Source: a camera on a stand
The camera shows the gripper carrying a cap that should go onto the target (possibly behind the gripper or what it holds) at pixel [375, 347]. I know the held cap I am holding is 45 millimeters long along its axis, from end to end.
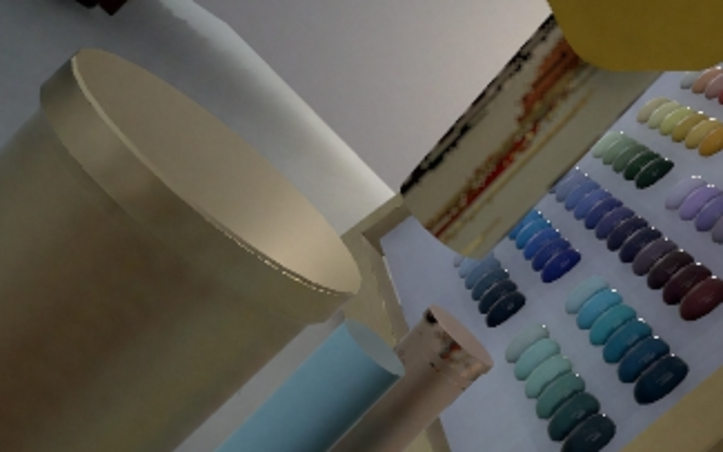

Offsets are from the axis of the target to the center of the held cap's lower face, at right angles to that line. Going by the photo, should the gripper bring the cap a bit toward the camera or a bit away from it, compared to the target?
A bit away from the camera, 3.2 mm.

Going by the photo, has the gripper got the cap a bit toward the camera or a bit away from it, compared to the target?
A bit toward the camera, 3.2 mm.

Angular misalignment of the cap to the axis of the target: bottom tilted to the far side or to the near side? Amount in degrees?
far side, 14°
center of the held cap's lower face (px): x=445, y=219
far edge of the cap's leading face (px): x=458, y=207
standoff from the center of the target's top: 16.4 mm
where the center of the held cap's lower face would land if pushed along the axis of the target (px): x=340, y=324
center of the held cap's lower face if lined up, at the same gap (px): x=476, y=246
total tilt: 14°
